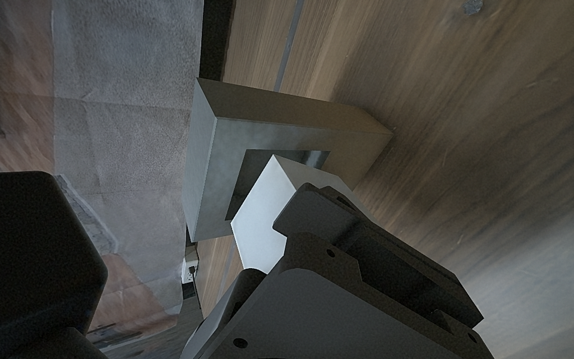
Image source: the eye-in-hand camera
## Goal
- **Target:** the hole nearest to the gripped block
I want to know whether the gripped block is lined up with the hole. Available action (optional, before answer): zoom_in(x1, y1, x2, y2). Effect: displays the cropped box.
zoom_in(210, 110, 390, 290)
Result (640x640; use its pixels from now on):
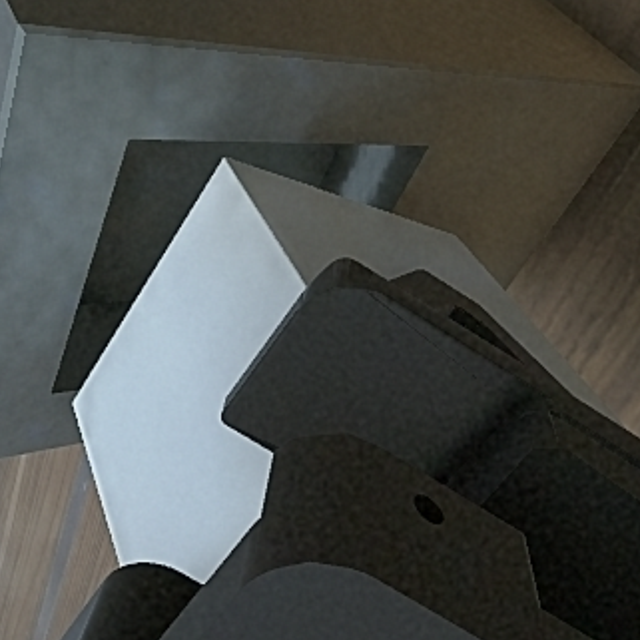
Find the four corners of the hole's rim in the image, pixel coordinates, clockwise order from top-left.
(128, 139), (429, 146), (310, 354), (50, 394)
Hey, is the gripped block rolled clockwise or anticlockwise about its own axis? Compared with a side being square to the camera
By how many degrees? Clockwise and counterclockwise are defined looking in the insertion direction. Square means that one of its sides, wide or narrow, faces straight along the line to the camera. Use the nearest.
anticlockwise, 36 deg
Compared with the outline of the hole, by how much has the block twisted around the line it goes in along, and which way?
Clockwise, 14°.
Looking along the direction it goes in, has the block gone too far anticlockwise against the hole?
No
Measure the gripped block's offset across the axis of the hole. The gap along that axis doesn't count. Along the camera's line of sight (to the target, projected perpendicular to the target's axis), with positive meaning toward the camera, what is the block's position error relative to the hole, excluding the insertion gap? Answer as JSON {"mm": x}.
{"mm": -5.7}
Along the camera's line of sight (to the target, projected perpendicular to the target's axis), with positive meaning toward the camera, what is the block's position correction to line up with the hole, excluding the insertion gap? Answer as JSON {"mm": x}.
{"mm": 5.7}
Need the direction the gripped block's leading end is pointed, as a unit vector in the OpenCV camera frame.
[-0.38, -0.62, 0.69]
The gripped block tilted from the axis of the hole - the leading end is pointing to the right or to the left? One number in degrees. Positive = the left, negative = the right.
-1
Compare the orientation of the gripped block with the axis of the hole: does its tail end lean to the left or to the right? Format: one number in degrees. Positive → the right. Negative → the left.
-1
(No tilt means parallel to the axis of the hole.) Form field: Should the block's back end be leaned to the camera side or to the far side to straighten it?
The back end should be leaned 7° to the far side.
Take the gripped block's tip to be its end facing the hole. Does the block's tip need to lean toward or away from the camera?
It needs to lean toward the camera.
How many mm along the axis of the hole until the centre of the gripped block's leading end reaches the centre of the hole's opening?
10.6 mm
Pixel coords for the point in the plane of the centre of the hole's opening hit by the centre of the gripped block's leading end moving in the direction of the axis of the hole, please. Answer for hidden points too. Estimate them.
(251, 280)
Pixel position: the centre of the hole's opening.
(239, 270)
